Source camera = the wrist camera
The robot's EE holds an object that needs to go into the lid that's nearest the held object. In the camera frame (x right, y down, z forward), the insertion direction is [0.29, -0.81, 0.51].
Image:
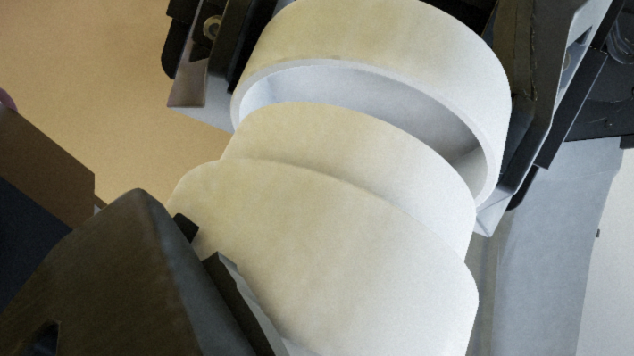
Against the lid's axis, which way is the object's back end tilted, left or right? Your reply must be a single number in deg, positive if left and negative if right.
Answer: 4.0
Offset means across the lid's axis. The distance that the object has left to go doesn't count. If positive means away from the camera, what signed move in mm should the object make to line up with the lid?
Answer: +3 mm
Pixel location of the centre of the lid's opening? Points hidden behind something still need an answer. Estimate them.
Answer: (358, 152)
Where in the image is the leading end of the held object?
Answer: (350, 186)
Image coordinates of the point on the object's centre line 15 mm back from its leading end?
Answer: (301, 304)
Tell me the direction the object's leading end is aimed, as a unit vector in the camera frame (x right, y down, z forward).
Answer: [0.35, -0.79, 0.50]
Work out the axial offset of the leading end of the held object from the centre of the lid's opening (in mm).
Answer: 6 mm
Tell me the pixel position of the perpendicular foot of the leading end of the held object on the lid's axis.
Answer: (344, 196)
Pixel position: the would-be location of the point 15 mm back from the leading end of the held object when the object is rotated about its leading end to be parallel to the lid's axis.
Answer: (311, 307)
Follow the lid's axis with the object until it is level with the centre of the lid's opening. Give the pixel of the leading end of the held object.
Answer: (364, 142)
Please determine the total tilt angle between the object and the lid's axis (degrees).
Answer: 4.0°
